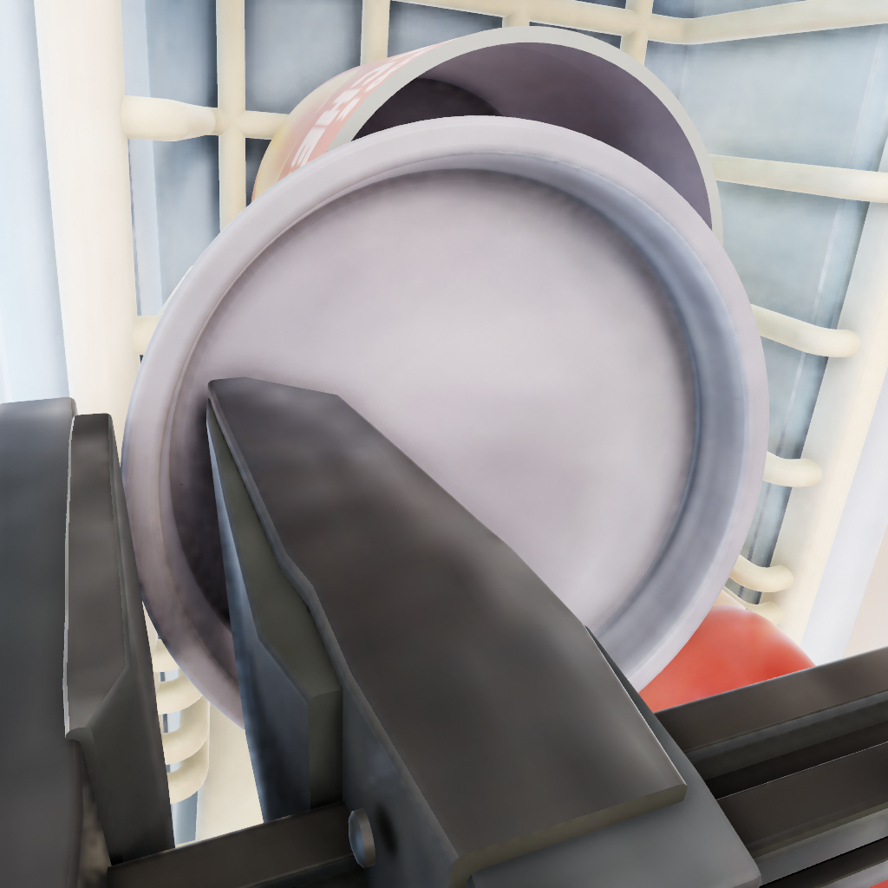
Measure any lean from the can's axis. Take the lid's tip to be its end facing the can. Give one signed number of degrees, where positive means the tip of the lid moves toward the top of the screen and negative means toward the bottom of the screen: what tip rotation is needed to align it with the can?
7

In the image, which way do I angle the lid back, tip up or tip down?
Tip up

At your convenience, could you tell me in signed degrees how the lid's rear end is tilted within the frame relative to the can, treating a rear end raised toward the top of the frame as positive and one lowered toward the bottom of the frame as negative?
+7°

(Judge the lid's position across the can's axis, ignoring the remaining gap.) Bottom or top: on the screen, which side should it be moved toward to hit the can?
top

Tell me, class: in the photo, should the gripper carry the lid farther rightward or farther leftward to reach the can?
It should carry it farther rightward.
